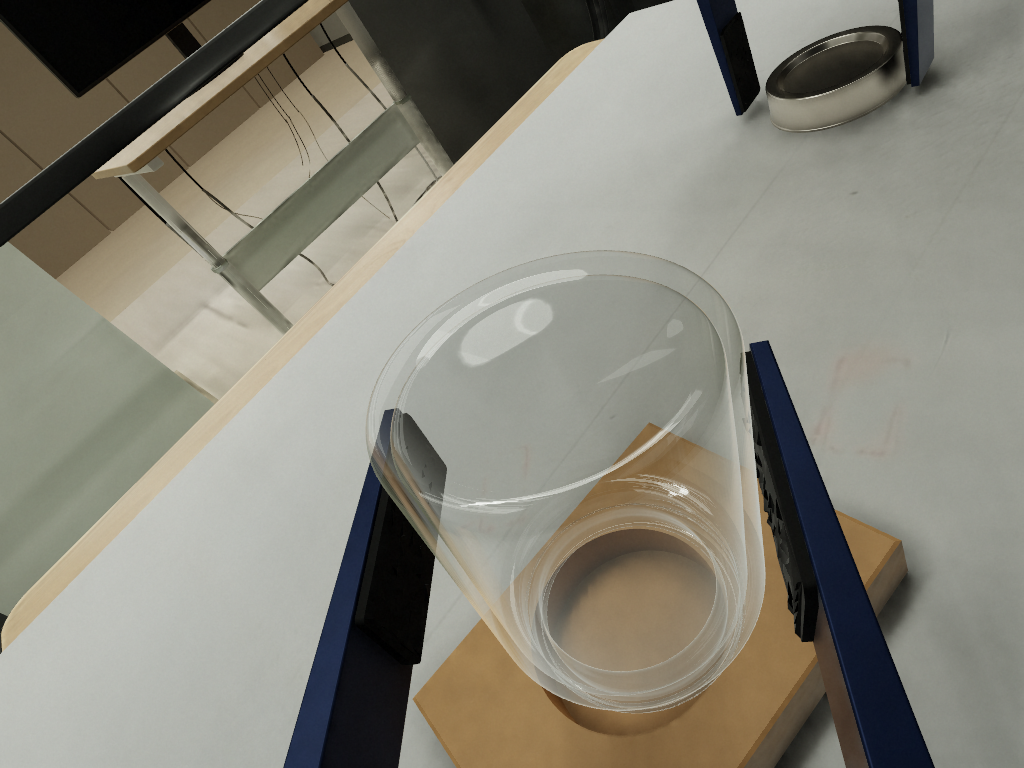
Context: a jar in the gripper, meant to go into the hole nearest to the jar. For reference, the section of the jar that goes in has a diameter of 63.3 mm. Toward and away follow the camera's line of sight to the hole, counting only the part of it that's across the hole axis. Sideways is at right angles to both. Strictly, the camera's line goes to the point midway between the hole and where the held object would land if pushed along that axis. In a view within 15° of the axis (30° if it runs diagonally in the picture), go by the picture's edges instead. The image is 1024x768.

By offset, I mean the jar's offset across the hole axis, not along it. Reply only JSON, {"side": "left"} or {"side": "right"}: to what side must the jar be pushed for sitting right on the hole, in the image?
{"side": "left"}
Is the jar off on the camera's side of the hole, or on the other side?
the camera's side
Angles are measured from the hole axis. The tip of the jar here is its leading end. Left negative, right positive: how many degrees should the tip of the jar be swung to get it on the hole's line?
10°
